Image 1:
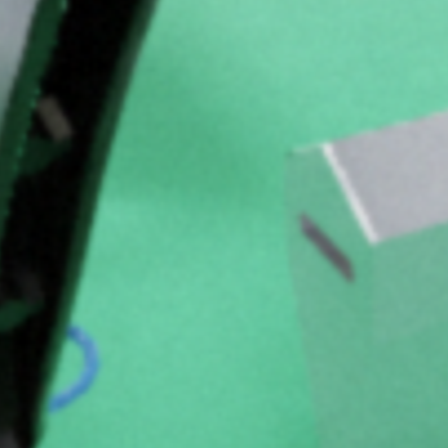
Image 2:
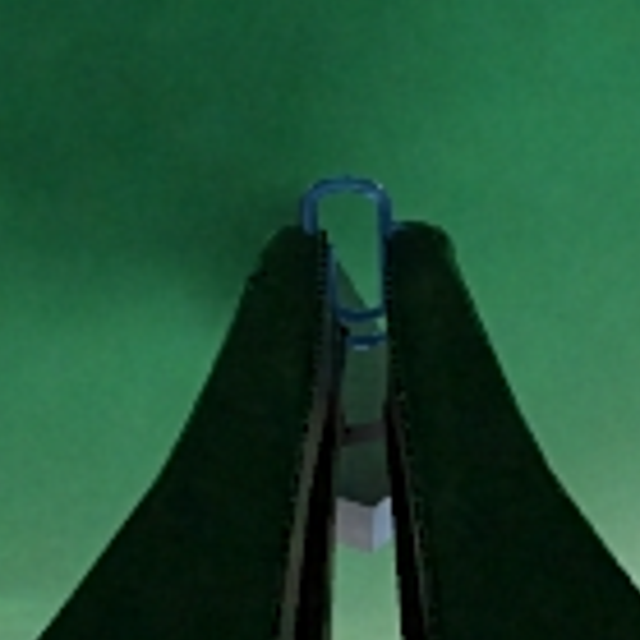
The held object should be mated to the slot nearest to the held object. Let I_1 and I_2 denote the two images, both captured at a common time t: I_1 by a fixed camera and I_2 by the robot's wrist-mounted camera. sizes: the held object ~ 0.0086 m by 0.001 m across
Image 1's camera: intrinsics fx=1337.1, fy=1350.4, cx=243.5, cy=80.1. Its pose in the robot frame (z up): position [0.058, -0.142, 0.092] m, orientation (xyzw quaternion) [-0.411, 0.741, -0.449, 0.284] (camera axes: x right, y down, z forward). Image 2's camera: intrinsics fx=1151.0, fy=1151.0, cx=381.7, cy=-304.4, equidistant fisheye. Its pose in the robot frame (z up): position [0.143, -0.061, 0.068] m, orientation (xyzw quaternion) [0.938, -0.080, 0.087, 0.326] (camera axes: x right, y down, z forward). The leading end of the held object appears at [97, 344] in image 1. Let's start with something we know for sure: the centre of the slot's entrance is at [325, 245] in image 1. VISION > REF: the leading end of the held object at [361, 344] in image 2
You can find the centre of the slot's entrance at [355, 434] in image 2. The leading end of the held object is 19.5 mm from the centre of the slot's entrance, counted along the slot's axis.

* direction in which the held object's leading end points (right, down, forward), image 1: [0.90, -0.34, 0.27]
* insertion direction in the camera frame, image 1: [0.91, -0.22, 0.34]
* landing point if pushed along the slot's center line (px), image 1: [319, 277]

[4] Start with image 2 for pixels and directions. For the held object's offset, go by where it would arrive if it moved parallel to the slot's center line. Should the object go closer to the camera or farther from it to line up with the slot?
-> Closer
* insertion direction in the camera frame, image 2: [-0.02, 0.79, 0.61]
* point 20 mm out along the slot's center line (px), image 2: [355, 380]

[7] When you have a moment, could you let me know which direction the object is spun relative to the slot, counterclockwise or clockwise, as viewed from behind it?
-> Clockwise

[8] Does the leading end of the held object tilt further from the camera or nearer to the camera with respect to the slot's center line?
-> nearer
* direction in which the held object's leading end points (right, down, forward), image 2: [0.01, 0.87, 0.49]
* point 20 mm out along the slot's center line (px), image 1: [91, 314]
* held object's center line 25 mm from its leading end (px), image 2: [354, 202]
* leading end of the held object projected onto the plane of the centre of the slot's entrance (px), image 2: [360, 401]
